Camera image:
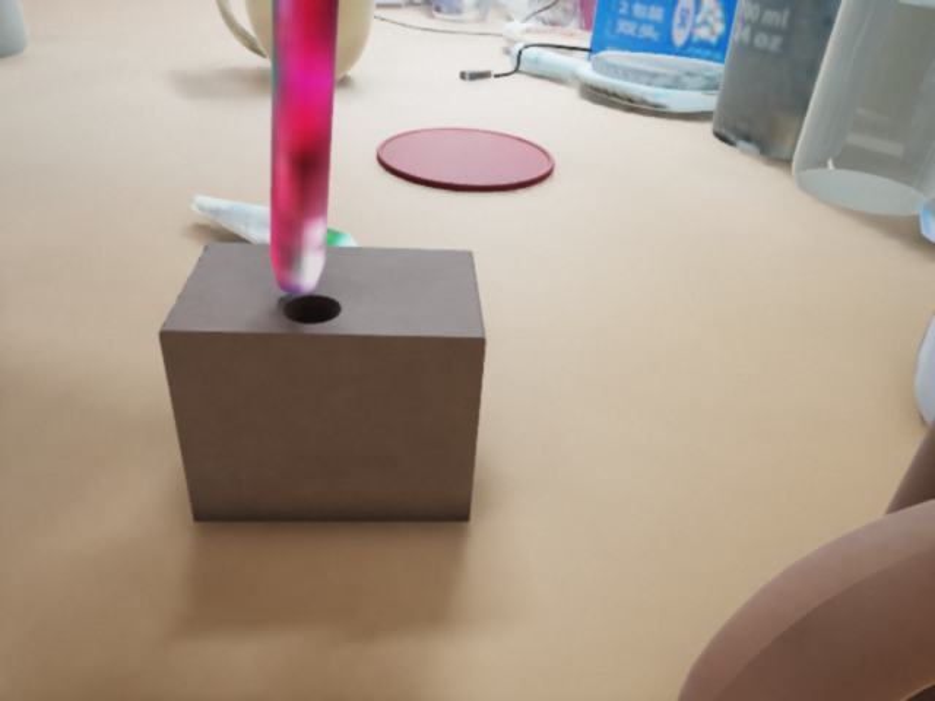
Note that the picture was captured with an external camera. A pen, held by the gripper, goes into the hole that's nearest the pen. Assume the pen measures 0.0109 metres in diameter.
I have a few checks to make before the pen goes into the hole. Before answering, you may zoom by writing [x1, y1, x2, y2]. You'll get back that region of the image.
[150, 110, 430, 390]
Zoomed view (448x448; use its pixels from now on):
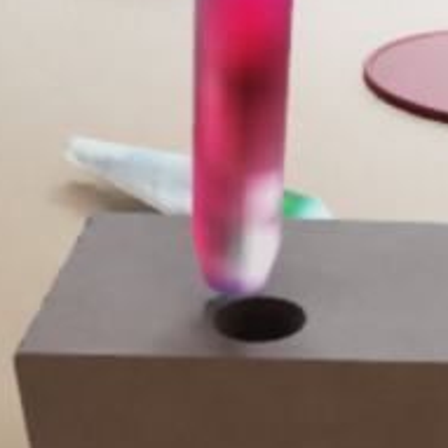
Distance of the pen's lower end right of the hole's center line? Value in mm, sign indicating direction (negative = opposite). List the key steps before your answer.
Lower end at [235, 279], hole at [260, 318]
Gap along the axis ≈ 2.7 mm
Pushed straight in, it lands at [236, 297]
Its miss has a component of 22.1 px left
Scale that way ≈ 7.9 px/mm
Offset = 22.1 / 7.9 = 2.8 mm
Answer: -2.8
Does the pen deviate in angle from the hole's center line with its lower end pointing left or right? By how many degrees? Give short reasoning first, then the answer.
Lower end at [235, 279]
30 mm back along its center line: [242, 55]
If it were straight, that would be at [219, 52]
The difference has a component of 22.2 px right
At about 8.81 px/mm, that's 22.2 / 8.81 = 2.5 mm
Its upper end leans asin(2.5 / 30) = 5° that way, so its lower end points left
Answer: 5 degrees left
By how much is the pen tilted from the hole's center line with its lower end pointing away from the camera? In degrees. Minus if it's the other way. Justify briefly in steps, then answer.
Lower end at [235, 279]
30 mm back along its center line: [242, 55]
If it were straight, that would be at [219, 52]
The difference has a component of 2.6 px towards the camera
At about 2.7 px/mm, that's 2.6 / 2.7 = 1.0 mm
Its upper end leans asin(1.0 / 30) = 2° that way, so its lower end points away from the camera
Answer: 2
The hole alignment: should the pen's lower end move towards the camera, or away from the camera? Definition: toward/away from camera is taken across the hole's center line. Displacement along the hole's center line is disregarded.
towards
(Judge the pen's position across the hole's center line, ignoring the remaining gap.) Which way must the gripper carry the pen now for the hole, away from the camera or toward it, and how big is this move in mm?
Toward the camera, 5.9 mm.
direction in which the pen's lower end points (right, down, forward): [-0.15, 0.82, 0.55]
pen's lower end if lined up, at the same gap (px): [258, 300]
